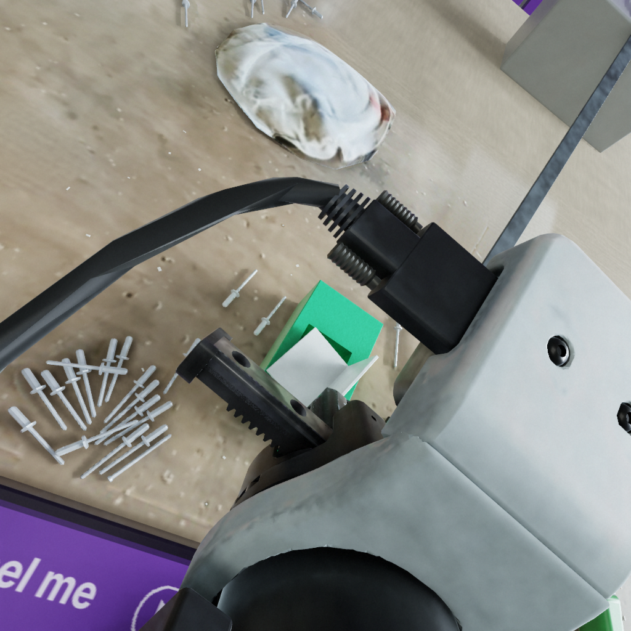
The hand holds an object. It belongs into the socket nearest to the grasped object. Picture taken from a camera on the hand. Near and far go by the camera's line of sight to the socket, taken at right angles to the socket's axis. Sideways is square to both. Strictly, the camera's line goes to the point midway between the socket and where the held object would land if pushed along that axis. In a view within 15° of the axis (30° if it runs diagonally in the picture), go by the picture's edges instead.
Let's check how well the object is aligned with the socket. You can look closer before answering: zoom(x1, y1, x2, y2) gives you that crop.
zoom(230, 310, 390, 470)
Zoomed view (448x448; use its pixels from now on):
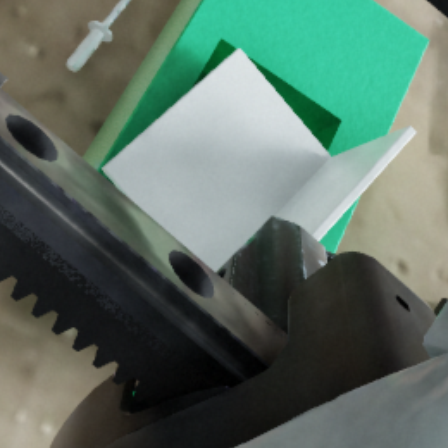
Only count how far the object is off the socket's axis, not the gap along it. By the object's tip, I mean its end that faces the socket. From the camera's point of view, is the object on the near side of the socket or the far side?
The near side.
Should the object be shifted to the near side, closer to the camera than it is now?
No
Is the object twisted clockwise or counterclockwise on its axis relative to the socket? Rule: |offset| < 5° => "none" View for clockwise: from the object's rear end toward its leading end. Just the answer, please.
Clockwise
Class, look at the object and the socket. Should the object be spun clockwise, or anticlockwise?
anticlockwise
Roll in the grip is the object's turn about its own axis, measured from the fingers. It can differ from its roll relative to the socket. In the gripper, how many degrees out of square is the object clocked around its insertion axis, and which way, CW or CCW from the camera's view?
9.6° CW
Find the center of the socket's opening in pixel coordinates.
(242, 155)
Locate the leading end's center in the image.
(223, 166)
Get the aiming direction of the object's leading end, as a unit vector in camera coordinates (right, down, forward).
[-0.40, 0.32, 0.86]
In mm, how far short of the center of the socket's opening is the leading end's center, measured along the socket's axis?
4.2 mm
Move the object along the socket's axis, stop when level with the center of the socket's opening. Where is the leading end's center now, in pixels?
(216, 170)
